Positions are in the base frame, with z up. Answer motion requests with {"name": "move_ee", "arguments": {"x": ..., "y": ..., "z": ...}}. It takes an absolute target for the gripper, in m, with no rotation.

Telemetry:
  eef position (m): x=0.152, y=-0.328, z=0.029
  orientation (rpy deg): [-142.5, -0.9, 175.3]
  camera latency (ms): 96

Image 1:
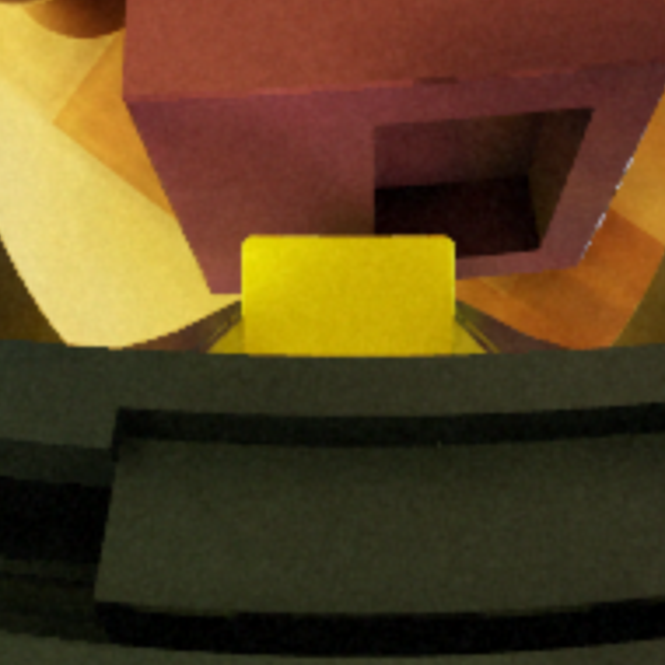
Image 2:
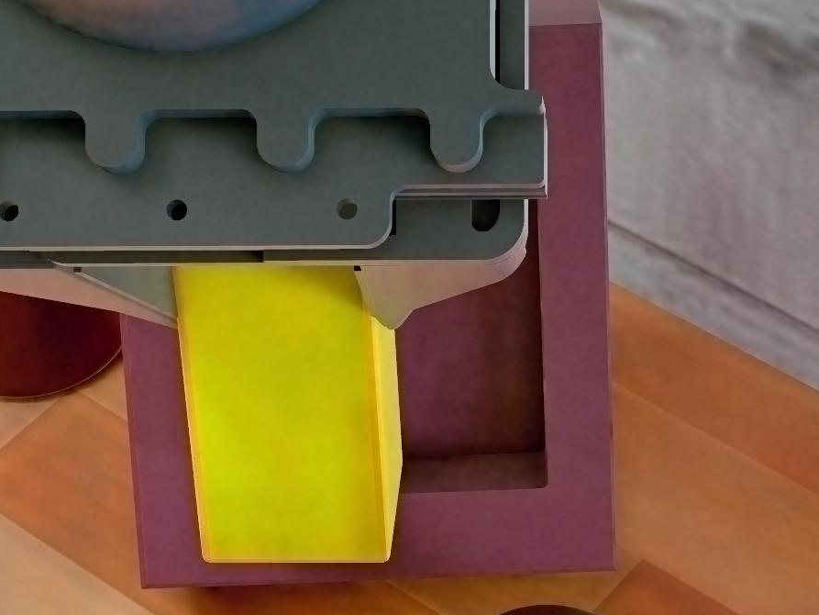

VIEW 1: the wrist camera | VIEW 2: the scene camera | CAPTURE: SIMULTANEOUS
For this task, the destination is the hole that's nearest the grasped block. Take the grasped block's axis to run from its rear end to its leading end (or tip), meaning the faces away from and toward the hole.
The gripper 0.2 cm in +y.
{"name": "move_ee", "arguments": {"x": 0.152, "y": -0.326, "z": 0.029}}
